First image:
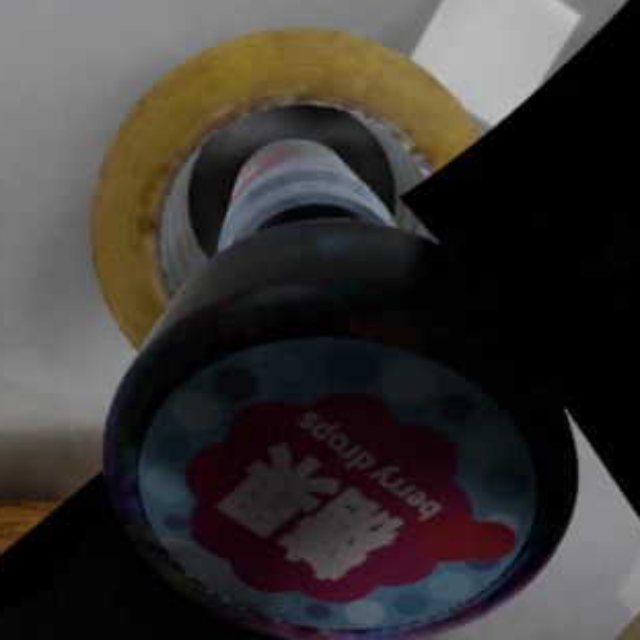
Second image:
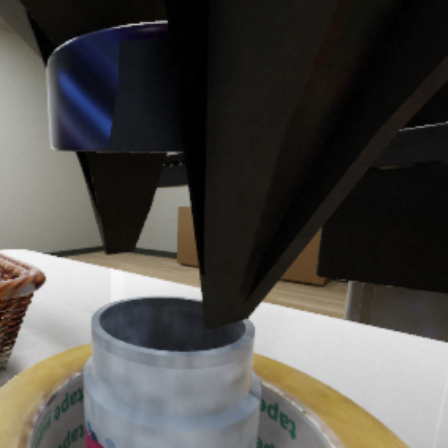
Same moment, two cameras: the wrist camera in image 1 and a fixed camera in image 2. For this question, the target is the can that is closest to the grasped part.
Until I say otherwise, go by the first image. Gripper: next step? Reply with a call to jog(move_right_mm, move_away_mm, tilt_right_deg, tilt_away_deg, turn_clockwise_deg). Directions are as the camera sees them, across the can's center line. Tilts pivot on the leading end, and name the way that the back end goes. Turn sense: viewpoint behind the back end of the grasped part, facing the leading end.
jog(0.6, 2.9, 10, -2, 0)
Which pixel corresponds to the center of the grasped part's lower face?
(337, 390)
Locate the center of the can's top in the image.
(316, 284)
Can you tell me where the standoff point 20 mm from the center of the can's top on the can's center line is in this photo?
(327, 331)
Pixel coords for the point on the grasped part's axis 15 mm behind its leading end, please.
(333, 486)
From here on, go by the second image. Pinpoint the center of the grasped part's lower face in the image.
(160, 150)
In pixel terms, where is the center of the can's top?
(169, 318)
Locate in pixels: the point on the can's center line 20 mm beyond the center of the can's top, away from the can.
(170, 240)
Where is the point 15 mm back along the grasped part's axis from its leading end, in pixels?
(164, 75)
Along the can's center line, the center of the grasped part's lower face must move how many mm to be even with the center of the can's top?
41 mm
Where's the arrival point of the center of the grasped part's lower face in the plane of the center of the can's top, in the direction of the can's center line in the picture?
(157, 318)
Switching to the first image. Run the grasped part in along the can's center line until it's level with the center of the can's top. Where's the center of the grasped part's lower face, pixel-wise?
(310, 273)
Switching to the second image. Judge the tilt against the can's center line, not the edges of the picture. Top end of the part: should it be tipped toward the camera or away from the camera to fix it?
away
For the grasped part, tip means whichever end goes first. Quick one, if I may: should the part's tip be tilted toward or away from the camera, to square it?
Toward
